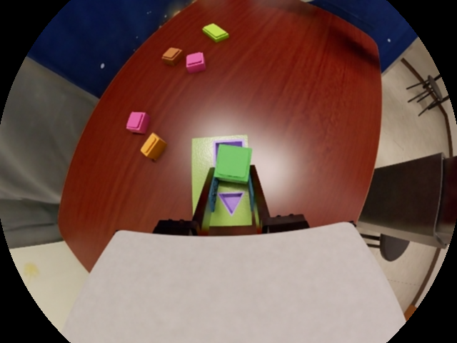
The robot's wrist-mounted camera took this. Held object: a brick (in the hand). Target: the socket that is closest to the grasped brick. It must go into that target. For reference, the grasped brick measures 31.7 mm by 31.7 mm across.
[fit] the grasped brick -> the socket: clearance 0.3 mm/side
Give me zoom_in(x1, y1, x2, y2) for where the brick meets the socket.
zoom_in(200, 100, 310, 210)
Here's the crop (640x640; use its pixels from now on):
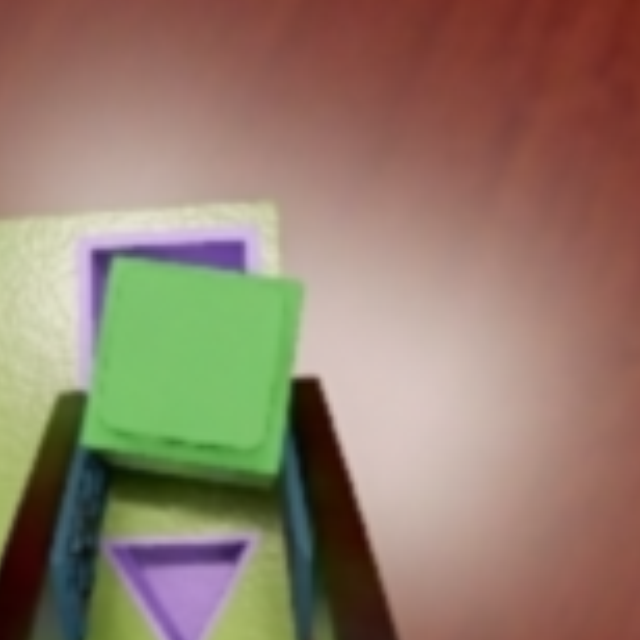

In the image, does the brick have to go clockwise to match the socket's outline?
No.

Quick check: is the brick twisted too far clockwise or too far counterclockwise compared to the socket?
clockwise

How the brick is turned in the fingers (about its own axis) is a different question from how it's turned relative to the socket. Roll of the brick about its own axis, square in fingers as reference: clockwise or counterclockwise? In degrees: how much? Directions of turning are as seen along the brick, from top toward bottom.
12.0° clockwise

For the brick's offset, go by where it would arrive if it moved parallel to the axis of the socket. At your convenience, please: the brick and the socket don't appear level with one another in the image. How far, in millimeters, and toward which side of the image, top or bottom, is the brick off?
Toward the bottom, 16.6 mm

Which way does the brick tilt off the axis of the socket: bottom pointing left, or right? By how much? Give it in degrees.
0.0°

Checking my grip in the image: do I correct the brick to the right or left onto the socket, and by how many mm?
Left, 6.6 mm

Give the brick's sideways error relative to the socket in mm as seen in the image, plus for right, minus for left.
+6.6 mm
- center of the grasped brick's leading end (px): (203, 398)
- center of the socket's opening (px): (170, 319)
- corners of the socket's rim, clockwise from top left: (90, 248), (245, 239), (254, 393), (94, 401)
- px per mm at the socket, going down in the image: 4.8

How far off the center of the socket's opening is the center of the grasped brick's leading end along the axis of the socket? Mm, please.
Can't tell exactly when looking along the axis: probably 0 to 12 mm. A side view would settle it.
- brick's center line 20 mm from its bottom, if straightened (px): (198, 383)
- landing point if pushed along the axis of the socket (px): (203, 399)
